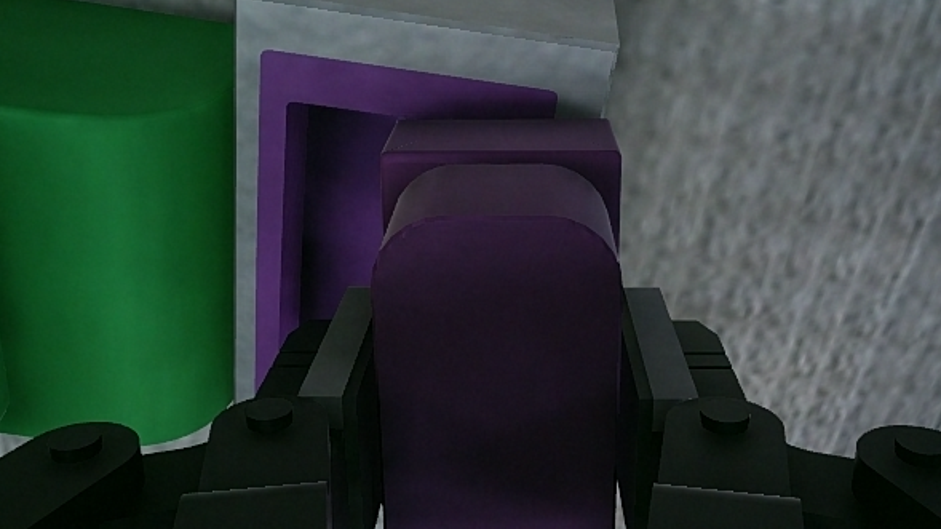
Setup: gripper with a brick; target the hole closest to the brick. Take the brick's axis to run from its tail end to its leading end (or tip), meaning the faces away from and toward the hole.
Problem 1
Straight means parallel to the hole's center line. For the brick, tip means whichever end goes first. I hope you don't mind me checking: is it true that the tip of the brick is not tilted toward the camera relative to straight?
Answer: Yes
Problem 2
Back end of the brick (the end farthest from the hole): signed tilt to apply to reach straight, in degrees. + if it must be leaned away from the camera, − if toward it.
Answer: 13.9°
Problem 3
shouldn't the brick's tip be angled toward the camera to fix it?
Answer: yes
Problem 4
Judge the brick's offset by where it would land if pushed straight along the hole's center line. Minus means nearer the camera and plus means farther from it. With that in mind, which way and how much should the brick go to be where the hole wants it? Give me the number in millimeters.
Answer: +5 mm
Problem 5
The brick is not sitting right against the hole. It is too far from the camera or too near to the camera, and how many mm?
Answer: Too near to the camera, by 5 mm.
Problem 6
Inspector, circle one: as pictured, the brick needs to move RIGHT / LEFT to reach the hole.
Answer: Left
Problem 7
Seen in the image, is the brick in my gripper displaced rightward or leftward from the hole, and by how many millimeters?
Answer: Rightward, 19 mm
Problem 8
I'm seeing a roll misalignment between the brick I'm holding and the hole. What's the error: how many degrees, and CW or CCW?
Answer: 9.0° CCW
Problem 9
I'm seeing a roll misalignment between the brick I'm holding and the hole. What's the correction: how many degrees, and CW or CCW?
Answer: 9.0° CW
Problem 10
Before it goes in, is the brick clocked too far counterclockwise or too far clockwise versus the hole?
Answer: counterclockwise
